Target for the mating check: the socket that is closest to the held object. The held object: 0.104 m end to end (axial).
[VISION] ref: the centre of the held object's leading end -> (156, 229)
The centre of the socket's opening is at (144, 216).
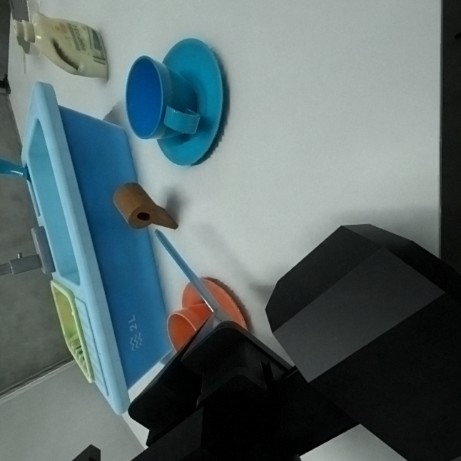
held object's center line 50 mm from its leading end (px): (189, 273)
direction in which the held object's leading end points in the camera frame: [-0.60, -0.72, 0.35]
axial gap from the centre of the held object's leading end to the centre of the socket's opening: 26.4 mm
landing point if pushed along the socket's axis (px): (142, 211)
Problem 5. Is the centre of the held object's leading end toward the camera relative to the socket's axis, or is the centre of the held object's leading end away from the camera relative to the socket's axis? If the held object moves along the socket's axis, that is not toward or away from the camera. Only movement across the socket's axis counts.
toward
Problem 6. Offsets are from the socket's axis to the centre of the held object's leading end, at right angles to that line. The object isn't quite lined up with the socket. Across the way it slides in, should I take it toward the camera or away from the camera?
away
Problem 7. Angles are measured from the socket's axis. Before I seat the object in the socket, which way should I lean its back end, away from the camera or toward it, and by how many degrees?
Toward the camera, by 5 degrees.
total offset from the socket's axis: 8.4 mm
